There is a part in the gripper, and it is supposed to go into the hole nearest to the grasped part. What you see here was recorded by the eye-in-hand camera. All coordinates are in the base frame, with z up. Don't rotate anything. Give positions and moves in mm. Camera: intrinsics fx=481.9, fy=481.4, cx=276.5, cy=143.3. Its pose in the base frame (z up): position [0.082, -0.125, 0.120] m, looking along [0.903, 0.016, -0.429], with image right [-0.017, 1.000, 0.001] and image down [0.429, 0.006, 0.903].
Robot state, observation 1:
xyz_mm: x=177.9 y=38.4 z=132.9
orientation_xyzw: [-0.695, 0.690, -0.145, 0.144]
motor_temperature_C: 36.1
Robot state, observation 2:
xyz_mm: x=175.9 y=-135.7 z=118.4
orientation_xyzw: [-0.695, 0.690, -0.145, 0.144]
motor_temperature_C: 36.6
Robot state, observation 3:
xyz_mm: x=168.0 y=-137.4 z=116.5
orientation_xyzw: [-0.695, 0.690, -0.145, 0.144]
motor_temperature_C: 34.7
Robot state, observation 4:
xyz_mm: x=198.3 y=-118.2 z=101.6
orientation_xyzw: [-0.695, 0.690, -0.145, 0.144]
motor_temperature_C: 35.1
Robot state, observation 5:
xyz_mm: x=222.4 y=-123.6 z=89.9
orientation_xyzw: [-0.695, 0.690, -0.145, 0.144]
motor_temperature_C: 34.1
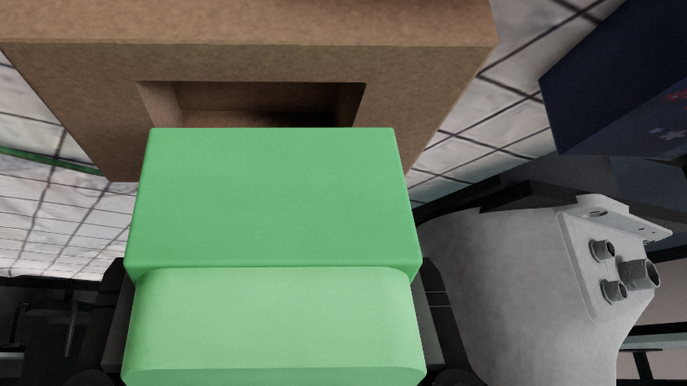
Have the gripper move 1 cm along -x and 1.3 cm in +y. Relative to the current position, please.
x=-10.0 y=13.0 z=0.0
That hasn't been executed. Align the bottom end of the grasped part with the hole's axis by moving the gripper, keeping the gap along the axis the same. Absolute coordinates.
x=233.9 y=-129.8 z=89.9
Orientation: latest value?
[-0.695, 0.690, -0.145, 0.144]
